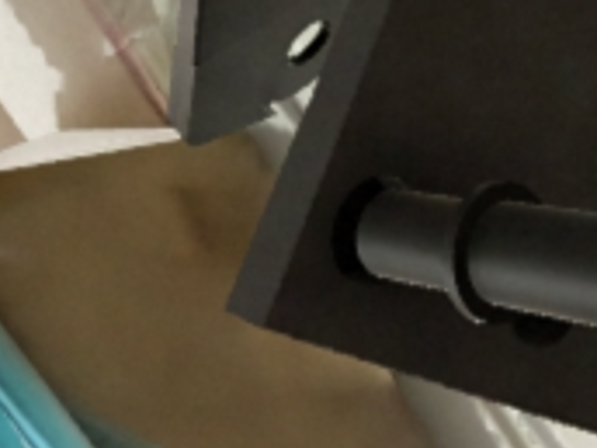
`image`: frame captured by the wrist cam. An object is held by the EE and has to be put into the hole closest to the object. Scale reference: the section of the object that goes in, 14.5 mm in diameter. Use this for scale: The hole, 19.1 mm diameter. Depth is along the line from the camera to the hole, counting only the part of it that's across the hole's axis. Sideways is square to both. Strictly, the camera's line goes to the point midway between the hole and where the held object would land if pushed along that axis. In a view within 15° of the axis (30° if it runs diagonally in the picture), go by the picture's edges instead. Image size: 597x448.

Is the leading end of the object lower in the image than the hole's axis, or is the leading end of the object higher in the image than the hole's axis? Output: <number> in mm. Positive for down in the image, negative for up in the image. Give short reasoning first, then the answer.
Leading end at (390, 232), hole at (377, 230)
Gap along the axis ≈ 5.8 mm
Pushed straight in, it lands at (371, 226)
Its miss has a component of 2.4 px up in the image
Scale that way ≈ 5.97 px/mm
Offset = 2.4 / 5.97 = 0.4 mm
=> -0.4
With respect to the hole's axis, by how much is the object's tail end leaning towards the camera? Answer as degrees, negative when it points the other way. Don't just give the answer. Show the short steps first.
If it were straight, the object would be seen about 37° from end-on
It's seen about 39° from end-on
Its tail end leans 39 - 37 = 2° away from the camera, so its leading end points towards the camera
=> -2
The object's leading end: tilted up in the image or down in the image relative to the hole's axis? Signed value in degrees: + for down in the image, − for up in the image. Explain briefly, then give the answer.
Leading end at (390, 232)
30 mm back along its center line: (506, 252)
If it were straight, that would be at (497, 269)
The difference has a component of 19.0 px up in the image
At about 6.72 px/mm, that's 19.0 / 6.72 = 2.8 mm
Its tail end leans asin(2.8 / 30) = 5° that way, so its leading end points down in the image
=> 5
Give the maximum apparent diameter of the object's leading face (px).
89 px
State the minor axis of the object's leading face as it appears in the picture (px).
64 px
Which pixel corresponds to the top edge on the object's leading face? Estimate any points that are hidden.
(401, 190)
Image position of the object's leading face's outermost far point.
(420, 243)
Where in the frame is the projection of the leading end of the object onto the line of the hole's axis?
(395, 237)
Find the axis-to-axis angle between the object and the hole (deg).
6°
